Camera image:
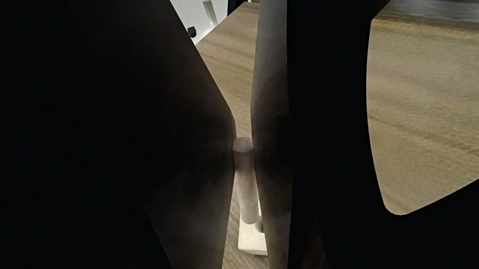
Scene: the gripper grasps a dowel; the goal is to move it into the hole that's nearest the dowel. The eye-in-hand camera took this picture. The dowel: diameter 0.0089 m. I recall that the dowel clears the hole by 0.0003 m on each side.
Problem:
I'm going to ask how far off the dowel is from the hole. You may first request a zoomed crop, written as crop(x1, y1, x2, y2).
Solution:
crop(180, 150, 280, 250)
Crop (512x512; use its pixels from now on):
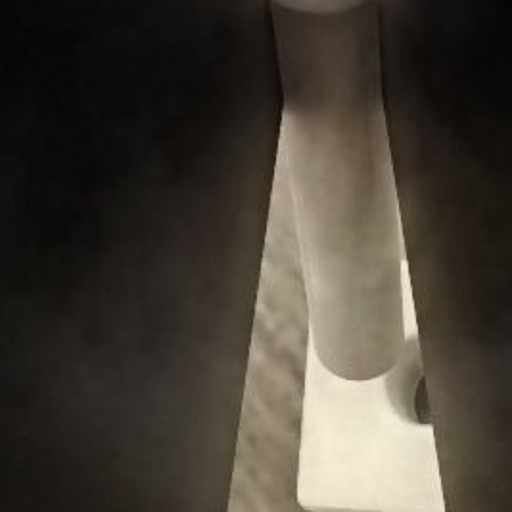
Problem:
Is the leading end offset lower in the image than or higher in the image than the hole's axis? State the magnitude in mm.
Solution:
Lower, 1.9 mm
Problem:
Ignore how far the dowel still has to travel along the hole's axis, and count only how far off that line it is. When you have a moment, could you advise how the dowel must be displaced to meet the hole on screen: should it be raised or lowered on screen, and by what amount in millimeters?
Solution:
Raised, 1.9 mm
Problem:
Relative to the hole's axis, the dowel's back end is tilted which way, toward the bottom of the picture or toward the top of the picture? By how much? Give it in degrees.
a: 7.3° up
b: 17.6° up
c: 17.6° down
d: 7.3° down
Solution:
b
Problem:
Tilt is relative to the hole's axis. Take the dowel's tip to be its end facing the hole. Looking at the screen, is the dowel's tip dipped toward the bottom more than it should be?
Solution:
Yes
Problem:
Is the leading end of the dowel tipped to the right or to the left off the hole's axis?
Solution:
Left
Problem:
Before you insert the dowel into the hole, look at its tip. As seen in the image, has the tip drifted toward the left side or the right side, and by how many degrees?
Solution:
The left side, 13.8 degrees
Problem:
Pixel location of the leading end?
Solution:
(359, 340)
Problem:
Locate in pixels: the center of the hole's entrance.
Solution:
(423, 378)
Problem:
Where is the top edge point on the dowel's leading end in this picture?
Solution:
(358, 300)
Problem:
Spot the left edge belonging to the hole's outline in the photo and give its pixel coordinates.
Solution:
(381, 381)
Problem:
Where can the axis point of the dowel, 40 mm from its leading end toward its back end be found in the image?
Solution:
(330, 48)
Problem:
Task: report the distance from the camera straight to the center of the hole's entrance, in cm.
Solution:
14.3 cm
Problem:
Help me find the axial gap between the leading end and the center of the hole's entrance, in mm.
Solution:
26.8 mm
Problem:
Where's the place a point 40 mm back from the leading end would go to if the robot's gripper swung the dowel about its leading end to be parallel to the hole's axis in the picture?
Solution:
(189, 204)
